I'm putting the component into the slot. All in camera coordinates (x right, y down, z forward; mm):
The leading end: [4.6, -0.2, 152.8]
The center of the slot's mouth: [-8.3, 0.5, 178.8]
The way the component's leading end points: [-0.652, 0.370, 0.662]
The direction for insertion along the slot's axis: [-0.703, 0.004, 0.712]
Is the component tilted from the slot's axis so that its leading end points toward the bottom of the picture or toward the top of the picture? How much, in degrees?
21 degrees down
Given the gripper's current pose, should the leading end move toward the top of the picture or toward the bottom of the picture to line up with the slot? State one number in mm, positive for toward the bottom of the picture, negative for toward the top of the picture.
0.6
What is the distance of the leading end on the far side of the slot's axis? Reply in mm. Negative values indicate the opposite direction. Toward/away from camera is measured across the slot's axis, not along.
-9.1
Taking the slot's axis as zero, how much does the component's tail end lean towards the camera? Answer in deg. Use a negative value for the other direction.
0
